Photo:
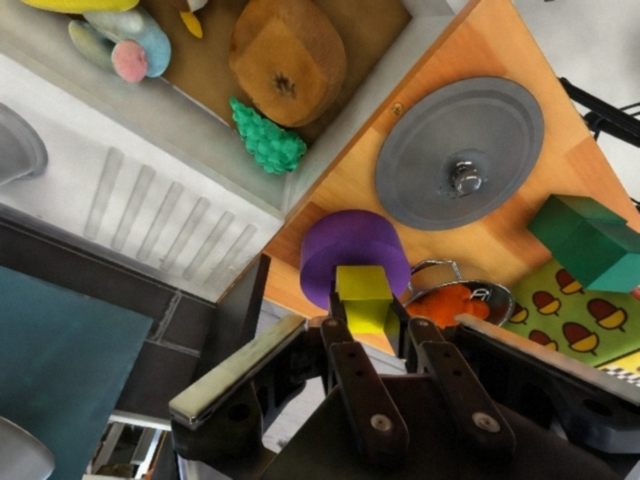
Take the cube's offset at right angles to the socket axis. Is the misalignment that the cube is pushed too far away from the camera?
No
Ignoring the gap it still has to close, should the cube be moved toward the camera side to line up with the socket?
No
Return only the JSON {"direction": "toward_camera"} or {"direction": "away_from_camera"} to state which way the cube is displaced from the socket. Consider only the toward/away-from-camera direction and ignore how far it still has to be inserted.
{"direction": "toward_camera"}
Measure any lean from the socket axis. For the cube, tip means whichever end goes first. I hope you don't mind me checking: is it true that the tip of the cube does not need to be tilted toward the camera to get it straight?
No
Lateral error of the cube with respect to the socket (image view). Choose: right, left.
Right
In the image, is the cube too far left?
No
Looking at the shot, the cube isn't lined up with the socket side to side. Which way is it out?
Right
